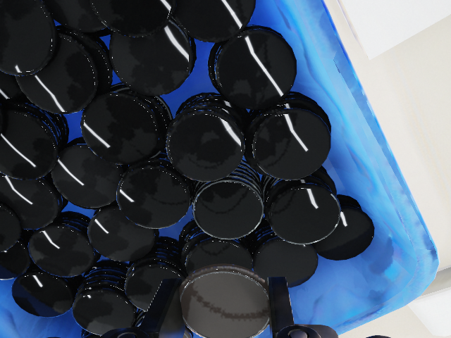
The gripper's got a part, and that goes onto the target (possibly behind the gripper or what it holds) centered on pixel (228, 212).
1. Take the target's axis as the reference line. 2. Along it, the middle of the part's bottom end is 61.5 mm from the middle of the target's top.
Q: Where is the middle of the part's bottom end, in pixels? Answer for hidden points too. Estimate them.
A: (225,301)
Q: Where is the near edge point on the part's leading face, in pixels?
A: (225,262)
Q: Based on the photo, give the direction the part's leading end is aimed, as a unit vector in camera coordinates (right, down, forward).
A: [0.07, -0.44, 0.89]
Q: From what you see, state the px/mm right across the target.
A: 2.0
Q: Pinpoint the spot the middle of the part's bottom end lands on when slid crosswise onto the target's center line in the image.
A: (230,304)
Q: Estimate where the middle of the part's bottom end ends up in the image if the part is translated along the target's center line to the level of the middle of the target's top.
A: (224,210)
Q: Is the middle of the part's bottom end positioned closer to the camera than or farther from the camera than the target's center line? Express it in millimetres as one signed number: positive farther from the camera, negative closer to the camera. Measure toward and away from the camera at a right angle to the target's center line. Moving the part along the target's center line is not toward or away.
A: -1
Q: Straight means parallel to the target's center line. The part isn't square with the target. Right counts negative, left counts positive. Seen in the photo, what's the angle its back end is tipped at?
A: 4°
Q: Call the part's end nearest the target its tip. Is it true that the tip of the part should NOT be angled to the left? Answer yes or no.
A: no
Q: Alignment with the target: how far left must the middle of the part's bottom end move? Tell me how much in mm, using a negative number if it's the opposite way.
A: -2
